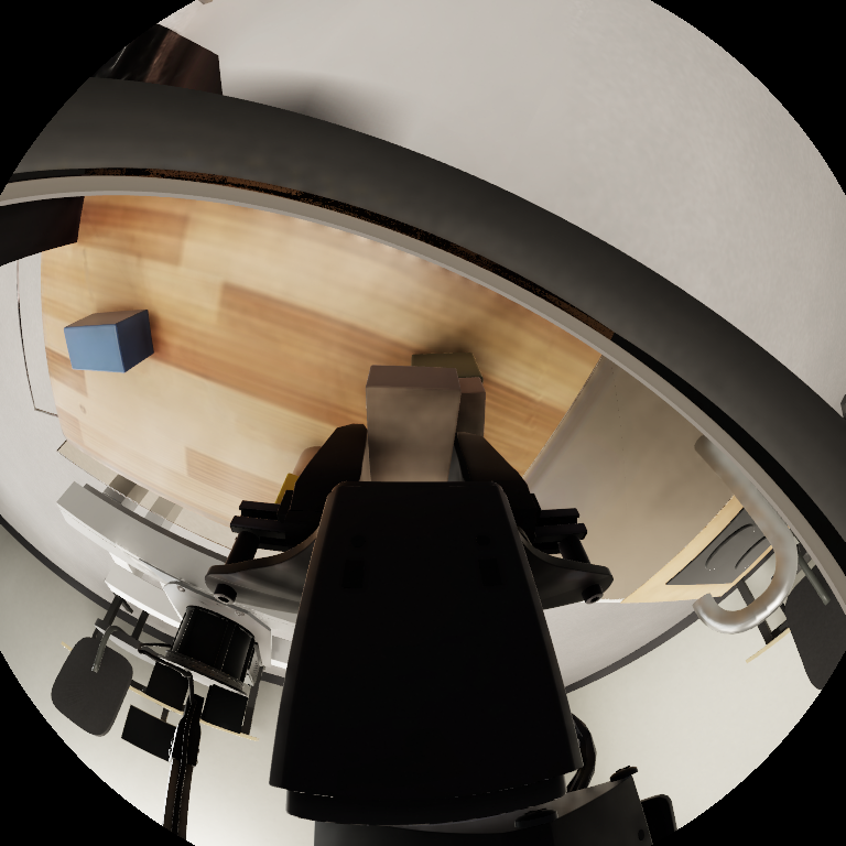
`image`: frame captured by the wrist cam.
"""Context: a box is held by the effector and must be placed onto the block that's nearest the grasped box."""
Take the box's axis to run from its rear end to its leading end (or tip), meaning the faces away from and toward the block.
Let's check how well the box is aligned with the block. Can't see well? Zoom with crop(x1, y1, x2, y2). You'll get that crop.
crop(290, 290, 590, 590)
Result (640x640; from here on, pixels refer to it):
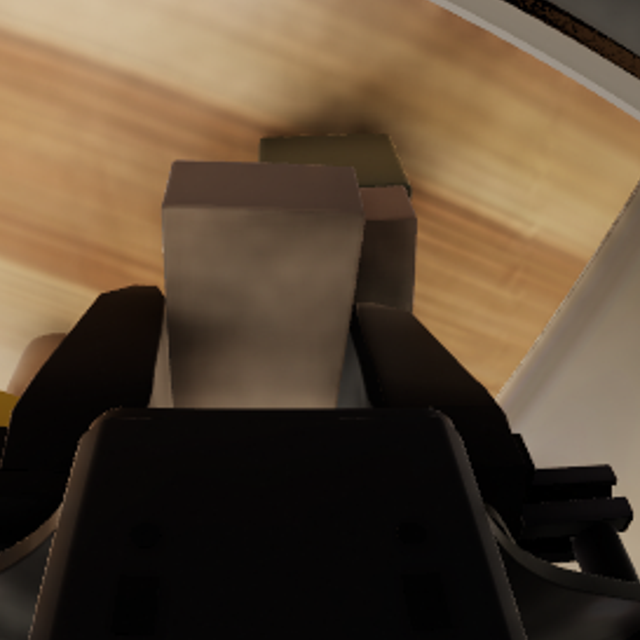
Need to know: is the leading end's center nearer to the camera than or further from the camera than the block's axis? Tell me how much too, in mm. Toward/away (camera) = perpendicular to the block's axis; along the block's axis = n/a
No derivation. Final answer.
Further, 0.4 mm
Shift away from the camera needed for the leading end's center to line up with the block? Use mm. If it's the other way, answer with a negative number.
-0.4
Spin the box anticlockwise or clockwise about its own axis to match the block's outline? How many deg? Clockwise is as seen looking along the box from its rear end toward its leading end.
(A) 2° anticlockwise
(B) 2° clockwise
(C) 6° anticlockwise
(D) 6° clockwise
C
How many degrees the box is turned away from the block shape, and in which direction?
6° clockwise
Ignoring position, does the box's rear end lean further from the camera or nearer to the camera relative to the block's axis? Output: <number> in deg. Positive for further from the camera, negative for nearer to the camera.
5
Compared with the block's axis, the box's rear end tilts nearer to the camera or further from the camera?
Further
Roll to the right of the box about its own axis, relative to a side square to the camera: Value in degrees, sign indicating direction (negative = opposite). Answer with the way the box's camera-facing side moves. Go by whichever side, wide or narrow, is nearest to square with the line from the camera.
2
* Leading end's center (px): [256, 311]
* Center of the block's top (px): [336, 294]
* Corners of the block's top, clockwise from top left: [248, 225], [420, 217], [412, 354], [260, 363]
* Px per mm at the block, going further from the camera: 4.6
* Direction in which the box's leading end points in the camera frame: [-0.03, -0.59, 0.80]
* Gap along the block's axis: 3.6 mm
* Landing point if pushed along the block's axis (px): [256, 300]
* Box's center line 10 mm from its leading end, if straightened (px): [255, 345]
